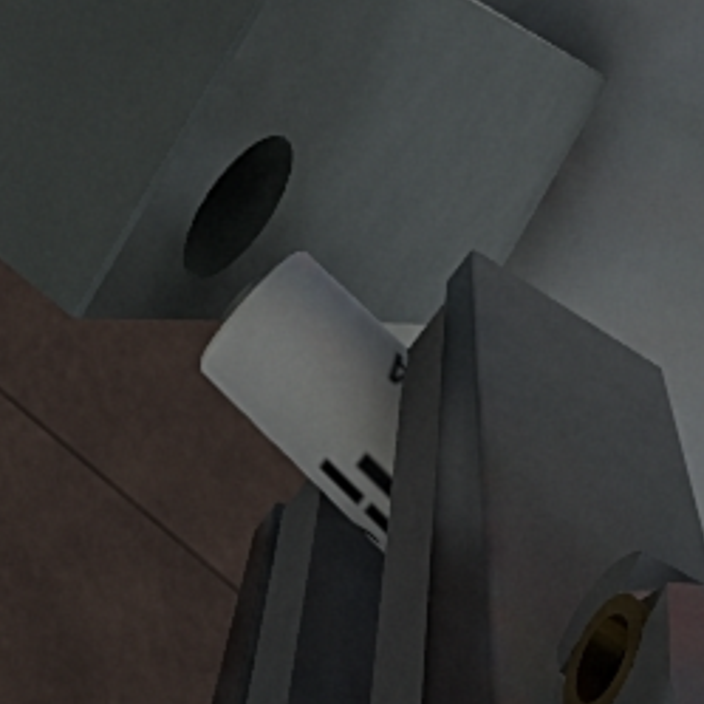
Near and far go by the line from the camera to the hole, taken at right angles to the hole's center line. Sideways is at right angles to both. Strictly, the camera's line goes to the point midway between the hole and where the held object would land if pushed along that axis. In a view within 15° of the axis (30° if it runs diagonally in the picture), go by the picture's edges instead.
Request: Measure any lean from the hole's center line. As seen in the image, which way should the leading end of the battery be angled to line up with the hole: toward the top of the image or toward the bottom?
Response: bottom

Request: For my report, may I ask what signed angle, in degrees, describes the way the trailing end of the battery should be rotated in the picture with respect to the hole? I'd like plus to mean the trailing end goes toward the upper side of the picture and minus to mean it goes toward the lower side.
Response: +7°

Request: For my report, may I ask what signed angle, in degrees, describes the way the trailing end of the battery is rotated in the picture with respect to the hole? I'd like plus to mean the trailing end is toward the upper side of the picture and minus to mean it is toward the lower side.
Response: -7°

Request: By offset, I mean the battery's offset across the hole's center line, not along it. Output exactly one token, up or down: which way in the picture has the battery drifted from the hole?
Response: down

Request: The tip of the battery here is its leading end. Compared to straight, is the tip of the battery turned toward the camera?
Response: Yes

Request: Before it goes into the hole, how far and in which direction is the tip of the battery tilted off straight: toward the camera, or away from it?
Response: 14° toward the camera

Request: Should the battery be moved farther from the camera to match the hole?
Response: No

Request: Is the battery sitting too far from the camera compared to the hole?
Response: Yes

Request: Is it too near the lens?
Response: No
